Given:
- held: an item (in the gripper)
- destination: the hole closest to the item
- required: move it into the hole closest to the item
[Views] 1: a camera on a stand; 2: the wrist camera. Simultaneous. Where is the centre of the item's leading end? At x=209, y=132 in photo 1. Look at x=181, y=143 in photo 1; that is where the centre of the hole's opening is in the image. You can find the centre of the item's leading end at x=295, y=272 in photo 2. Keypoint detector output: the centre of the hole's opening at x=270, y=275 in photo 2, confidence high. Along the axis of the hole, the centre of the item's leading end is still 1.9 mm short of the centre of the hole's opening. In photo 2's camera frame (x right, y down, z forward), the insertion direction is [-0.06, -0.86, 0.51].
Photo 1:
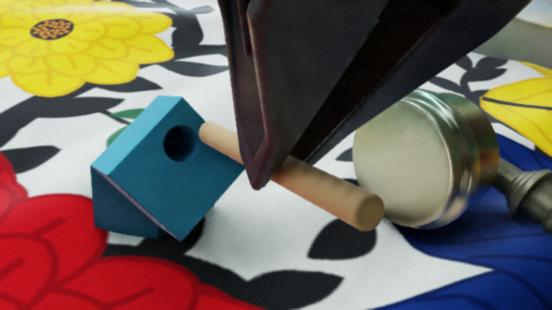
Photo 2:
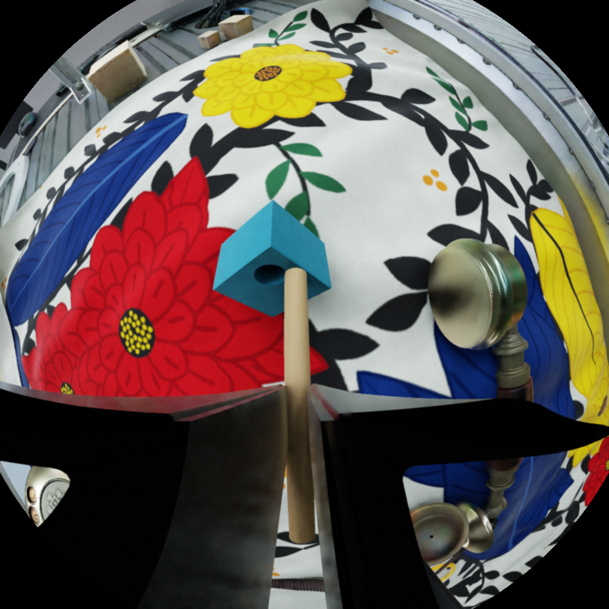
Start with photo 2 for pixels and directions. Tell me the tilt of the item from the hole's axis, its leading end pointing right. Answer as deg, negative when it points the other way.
+1.6
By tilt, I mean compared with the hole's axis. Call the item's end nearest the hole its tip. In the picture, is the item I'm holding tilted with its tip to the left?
No
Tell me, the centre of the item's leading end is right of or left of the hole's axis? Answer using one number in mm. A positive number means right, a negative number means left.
+9.1
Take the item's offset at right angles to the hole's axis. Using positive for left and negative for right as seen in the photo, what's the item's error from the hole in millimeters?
-9.1 mm
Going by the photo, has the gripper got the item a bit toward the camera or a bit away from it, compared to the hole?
A bit toward the camera, 3.5 mm.
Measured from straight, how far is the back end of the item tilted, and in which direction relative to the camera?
6.2°, away from the camera
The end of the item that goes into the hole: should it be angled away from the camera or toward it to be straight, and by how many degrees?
Away from the camera, 6.2°
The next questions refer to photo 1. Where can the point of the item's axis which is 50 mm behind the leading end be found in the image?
x=278, y=167
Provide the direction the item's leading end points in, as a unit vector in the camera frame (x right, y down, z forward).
[-0.46, -0.21, 0.86]
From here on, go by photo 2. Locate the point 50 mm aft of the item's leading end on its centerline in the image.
x=298, y=422
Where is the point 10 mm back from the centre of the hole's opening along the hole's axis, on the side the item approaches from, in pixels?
x=270, y=298
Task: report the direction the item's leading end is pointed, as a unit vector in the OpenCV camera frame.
[-0.03, -0.91, 0.42]
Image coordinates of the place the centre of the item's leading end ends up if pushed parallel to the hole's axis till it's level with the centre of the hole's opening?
x=295, y=268
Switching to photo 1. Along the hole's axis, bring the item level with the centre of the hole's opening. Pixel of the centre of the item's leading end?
x=207, y=131
